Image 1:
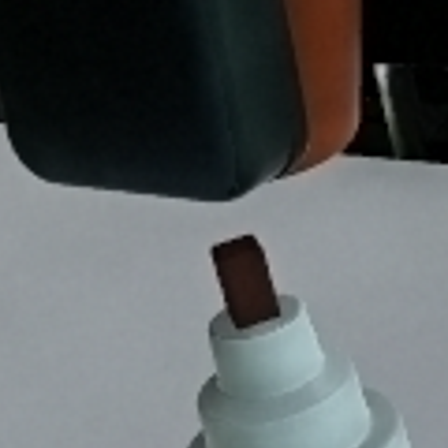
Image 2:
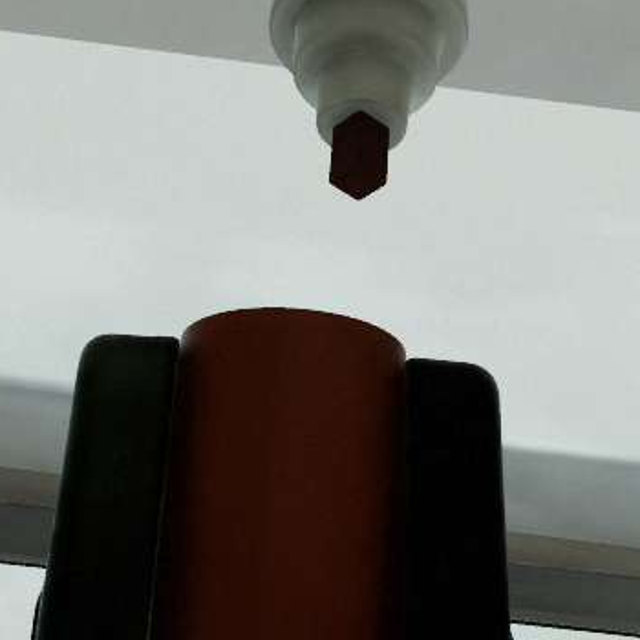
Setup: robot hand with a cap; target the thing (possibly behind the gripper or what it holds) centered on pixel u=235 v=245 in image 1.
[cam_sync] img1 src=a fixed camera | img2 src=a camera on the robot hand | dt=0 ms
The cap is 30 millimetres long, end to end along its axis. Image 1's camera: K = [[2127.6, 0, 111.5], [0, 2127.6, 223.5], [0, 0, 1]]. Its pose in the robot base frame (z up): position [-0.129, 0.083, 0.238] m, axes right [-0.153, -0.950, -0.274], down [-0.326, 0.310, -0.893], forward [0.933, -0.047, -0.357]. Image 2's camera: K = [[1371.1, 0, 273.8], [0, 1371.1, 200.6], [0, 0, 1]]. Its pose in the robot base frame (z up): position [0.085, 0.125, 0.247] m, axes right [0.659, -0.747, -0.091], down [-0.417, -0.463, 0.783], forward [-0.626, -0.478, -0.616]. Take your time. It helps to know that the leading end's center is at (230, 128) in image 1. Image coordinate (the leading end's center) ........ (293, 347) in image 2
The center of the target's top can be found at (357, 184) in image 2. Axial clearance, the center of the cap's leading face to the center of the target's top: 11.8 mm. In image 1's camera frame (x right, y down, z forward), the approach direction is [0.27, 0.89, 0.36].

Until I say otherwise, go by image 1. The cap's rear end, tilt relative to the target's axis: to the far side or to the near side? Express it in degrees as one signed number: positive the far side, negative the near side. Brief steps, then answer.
If it were straight, the cap would be seen about 71° from end-on
It's seen about 63° from end-on
Its rear end leans 71 - 63 = 8° to the near side, so its leading end points to the far side
Answer: -8

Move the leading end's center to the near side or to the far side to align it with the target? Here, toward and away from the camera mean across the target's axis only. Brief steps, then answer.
Image 1: leading end at (230, 128), target at (235, 245)
Image 2: leading end at (293, 347), target at (357, 184)
Let g be the gap along the axis, d the offset away from image 1's camera, and s the offset to the right in image 1
s ≈ 2.0 mm
In image 1 it looks 8.1 mm out along the axis: 0.92 g + 0.38 d = 8.1
In image 2 it looks -4.2 mm across the axis (right is positive): 0.75 d + 0.67 s = -4.2
Solving: g = 11.9 mm, d = -7.4 mm
Answer: far side

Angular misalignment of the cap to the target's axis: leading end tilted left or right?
left
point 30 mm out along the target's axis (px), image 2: (333, 527)
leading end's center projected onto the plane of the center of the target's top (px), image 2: (304, 229)
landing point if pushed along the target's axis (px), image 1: (272, 276)

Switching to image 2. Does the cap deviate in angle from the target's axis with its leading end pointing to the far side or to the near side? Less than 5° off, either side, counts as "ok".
near side
